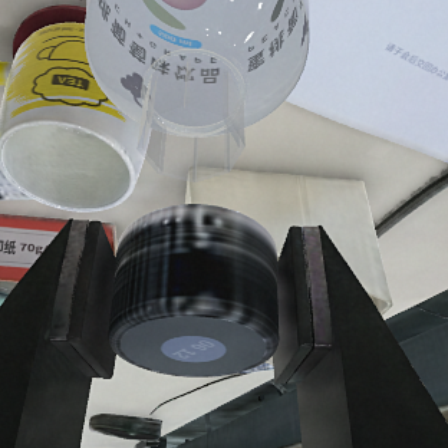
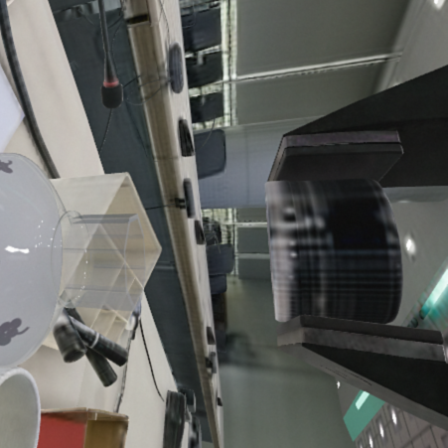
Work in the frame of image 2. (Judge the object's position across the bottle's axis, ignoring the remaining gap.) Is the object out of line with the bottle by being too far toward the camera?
Yes
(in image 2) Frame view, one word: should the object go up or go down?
down
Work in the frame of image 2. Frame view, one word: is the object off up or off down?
up
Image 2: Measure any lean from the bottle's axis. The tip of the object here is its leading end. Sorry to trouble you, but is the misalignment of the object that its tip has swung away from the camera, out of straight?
Yes
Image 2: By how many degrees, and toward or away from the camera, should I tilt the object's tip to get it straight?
5 degrees, toward the camera.
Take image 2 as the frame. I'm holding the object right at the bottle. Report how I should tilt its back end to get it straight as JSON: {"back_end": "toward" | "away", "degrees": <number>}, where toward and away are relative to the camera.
{"back_end": "away", "degrees": 5}
